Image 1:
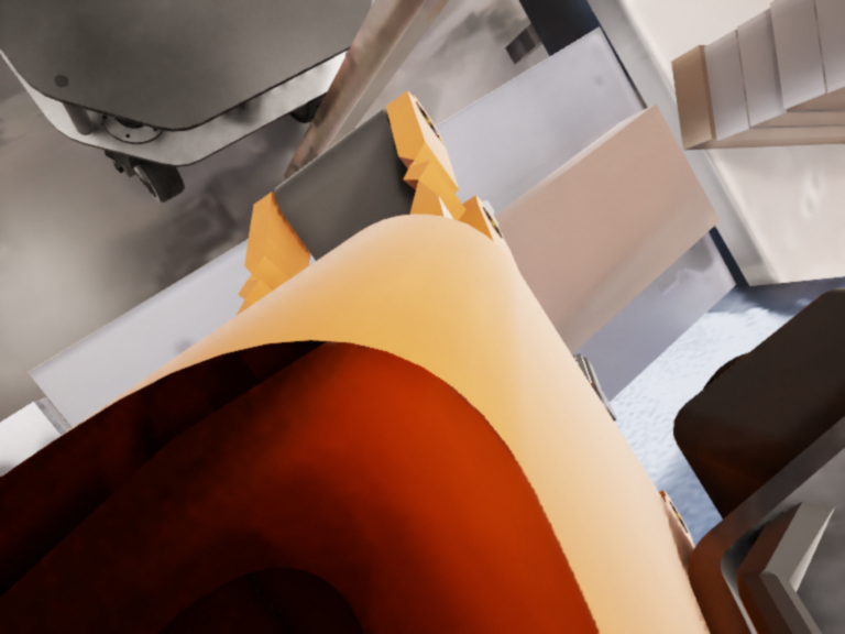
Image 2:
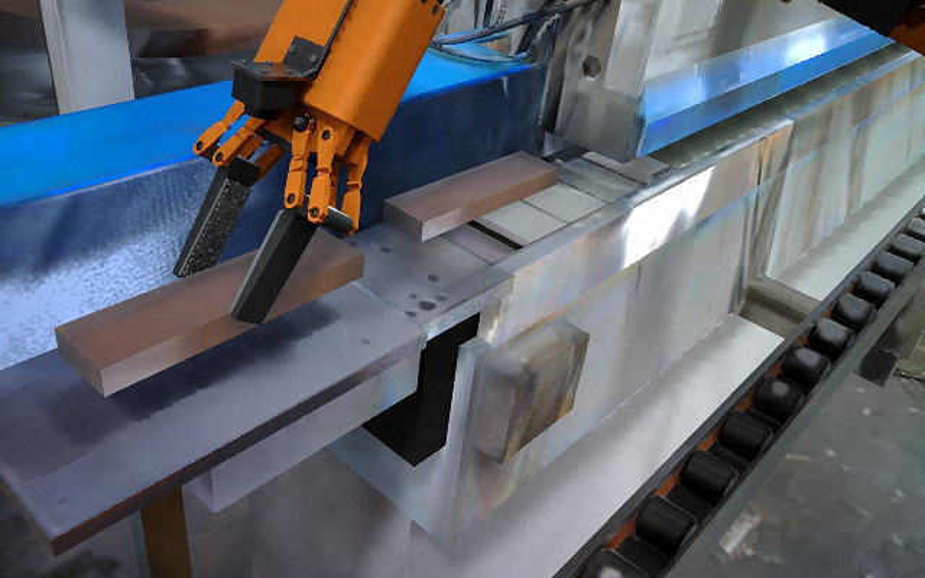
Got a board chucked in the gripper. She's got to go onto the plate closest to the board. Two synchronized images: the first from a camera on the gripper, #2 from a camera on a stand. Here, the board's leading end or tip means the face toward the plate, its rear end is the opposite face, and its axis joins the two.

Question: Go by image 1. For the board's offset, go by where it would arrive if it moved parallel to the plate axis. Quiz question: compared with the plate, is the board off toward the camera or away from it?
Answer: Toward it
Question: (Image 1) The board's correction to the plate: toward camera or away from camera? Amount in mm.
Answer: Away from camera, 13.5 mm.
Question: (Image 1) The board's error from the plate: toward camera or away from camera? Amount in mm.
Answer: Toward camera, 13.5 mm.
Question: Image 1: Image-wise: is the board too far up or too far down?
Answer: Too far down
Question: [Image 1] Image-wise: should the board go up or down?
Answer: Up
